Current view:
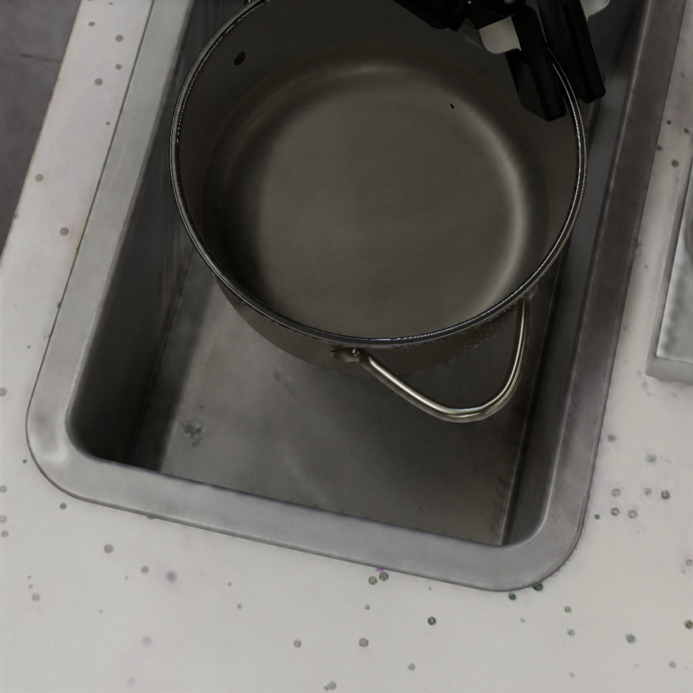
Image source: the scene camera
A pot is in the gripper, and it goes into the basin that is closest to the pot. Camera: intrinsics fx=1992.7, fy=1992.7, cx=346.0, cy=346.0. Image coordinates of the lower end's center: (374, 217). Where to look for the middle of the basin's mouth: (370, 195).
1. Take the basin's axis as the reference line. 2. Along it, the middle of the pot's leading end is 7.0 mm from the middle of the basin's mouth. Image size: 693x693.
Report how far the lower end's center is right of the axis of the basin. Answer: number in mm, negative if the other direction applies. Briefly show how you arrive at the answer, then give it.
Lower end at (374, 217), basin at (370, 195)
Gap along the axis ≈ 7.0 mm
Pushed straight in, it lands at (374, 226)
Its miss has a component of 4.1 px right
Scale that way ≈ 2.9 px/mm
Offset = 4.1 / 2.9 = 1.4 mm
Final answer: +1.4
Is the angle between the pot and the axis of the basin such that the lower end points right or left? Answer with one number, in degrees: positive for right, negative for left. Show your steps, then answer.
Lower end at (374, 217)
50 mm back along its center line: (378, 162)
If it were straight, that would be at (374, 152)
The difference has a component of 3.3 px right
At about 3.16 px/mm, that's 3.3 / 3.16 = 1.0 mm
Its top leans asin(1.0 / 50) = 1° that way, so its lower end points left
Final answer: -1
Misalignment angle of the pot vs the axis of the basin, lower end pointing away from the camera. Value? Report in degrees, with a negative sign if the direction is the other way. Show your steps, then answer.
Lower end at (374, 217)
50 mm back along its center line: (378, 162)
If it were straight, that would be at (374, 152)
The difference has a component of 9.4 px toward the camera
At about 2.85 px/mm, that's 9.4 / 2.85 = 3.3 mm
Its top leans asin(3.3 / 50) = 4° that way, so its lower end points away from the camera
Final answer: +4
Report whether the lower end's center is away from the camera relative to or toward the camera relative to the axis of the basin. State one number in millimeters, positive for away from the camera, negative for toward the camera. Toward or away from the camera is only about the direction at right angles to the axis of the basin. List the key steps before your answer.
Lower end at (374, 217), basin at (370, 195)
Gap along the axis ≈ 7.0 mm
Pushed straight in, it lands at (374, 226)
Its miss has a component of 30.3 px toward the camera
Scale that way ≈ 2.65 px/mm
Offset = 30.3 / 2.65 = 11.4 mm
Final answer: -11.4
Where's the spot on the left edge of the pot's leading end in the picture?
(221, 216)
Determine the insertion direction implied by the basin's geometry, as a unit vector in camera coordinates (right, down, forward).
[0.01, 0.35, 0.94]
